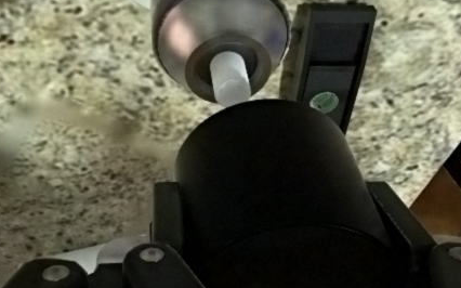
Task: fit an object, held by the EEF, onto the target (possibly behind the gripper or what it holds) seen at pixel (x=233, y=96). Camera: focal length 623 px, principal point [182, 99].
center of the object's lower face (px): [262, 172]
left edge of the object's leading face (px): [175, 190]
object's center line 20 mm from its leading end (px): [273, 221]
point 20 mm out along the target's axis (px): [241, 138]
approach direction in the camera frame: [-0.07, -0.64, 0.77]
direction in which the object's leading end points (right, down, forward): [-0.04, -0.54, 0.84]
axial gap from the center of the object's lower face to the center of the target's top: 0.032 m
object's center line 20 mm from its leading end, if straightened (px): [274, 227]
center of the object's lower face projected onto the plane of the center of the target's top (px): [246, 101]

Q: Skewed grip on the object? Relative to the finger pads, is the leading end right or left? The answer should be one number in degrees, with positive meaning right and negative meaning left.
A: -1

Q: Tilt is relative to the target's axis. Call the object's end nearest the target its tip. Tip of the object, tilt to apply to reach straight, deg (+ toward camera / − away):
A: 7°

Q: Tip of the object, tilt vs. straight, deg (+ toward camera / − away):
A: -7°

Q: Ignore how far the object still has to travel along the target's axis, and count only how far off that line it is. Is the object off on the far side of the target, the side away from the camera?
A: Yes

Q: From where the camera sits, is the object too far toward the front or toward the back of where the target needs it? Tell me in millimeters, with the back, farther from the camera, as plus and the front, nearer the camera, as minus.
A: +3 mm

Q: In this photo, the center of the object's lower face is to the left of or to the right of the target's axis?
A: right

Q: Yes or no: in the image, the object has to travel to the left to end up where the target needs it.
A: Yes
